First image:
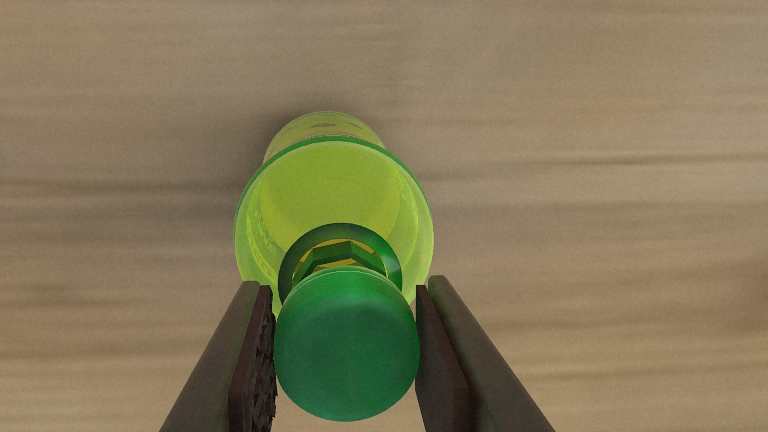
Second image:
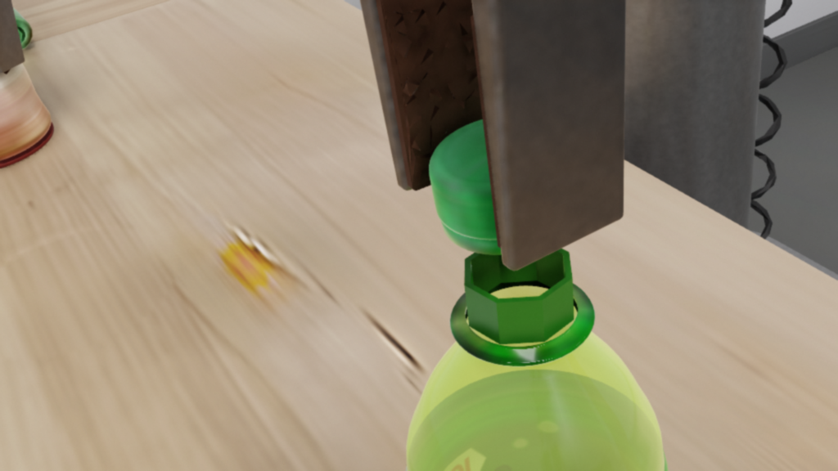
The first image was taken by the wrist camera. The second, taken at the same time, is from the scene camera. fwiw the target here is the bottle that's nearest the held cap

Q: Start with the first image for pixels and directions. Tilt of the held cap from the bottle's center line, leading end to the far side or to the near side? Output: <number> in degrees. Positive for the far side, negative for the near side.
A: -5

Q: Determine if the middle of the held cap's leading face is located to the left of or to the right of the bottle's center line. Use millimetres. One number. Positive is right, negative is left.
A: -0.1

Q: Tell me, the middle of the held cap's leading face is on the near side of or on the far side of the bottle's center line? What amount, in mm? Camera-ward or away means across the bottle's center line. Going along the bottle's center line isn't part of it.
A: Far side, 0.4 mm

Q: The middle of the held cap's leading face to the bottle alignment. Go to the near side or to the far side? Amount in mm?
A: Near side, 0.4 mm
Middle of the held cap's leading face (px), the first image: (345, 326)
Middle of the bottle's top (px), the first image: (342, 301)
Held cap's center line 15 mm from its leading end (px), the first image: (347, 361)
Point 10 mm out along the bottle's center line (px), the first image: (344, 316)
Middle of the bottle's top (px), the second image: (517, 268)
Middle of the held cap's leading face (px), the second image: (510, 210)
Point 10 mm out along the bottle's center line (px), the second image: (514, 230)
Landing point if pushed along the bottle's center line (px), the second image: (515, 268)
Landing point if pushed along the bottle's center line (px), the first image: (342, 303)

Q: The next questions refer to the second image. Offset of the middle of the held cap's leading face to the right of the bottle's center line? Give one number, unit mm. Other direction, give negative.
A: -0.4

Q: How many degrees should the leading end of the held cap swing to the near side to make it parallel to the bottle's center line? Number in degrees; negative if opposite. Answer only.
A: 2

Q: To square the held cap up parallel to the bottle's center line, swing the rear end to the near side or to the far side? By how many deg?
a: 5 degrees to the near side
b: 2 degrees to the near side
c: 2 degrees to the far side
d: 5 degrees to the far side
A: c
